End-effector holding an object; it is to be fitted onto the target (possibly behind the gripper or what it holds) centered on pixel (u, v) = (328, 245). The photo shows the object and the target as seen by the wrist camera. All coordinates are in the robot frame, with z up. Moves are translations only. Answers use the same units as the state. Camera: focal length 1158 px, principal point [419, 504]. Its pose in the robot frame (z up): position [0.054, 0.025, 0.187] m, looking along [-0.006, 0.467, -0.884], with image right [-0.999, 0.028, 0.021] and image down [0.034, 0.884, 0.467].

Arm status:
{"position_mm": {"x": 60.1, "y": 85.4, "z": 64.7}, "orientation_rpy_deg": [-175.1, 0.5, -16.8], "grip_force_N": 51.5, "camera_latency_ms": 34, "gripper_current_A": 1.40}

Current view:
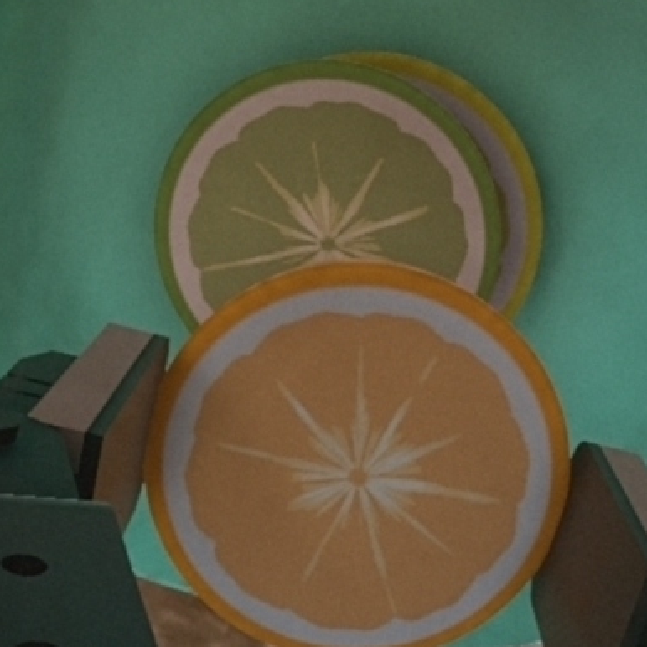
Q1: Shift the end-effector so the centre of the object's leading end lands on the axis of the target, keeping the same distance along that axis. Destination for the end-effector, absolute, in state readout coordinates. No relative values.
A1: {"x": 64.5, "y": 68.8, "z": 64.7}
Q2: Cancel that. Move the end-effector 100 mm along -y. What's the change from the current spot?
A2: {"x": 0.0, "y": -100.0, "z": 0.0}
